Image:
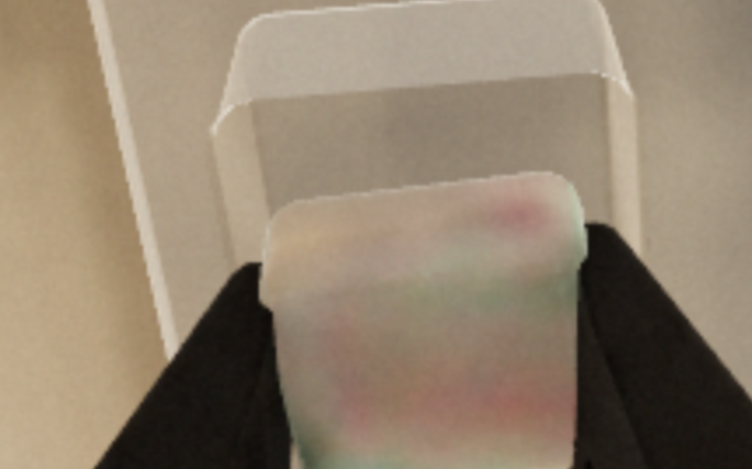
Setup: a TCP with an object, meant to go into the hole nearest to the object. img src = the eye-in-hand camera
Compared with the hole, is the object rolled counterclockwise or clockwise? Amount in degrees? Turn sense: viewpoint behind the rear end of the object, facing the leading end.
3 degrees counterclockwise
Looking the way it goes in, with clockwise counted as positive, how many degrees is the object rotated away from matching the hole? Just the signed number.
-3
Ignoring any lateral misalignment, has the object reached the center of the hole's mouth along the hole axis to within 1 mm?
No
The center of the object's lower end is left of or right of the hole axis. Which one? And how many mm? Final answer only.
0.1 mm left
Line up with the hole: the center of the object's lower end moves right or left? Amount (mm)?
0.1 mm right
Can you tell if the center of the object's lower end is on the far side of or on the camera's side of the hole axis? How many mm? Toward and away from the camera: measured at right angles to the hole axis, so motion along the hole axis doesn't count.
0.3 mm to the far side
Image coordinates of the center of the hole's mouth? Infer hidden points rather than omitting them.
x=436, y=244
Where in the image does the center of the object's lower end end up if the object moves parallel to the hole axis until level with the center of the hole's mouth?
x=435, y=248
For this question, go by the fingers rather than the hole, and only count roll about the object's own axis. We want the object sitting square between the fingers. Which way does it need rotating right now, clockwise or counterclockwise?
It needs rotating clockwise, by 7°.
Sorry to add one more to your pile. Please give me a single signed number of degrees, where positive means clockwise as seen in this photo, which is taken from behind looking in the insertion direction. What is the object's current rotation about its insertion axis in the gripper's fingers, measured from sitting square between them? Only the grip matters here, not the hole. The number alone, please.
-7
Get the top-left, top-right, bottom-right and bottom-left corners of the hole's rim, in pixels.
x=202, y=107, x=638, y=72, x=648, y=368, x=256, y=398
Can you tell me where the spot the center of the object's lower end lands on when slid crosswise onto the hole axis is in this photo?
x=437, y=276
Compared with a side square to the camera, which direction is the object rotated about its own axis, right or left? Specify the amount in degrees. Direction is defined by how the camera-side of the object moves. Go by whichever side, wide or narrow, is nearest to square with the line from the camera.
7 degrees left
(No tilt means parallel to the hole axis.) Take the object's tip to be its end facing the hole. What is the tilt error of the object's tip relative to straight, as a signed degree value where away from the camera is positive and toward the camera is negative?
+2°
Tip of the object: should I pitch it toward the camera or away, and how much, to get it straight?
Toward, 2°
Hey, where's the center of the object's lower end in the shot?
x=436, y=280
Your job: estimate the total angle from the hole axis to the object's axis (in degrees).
2
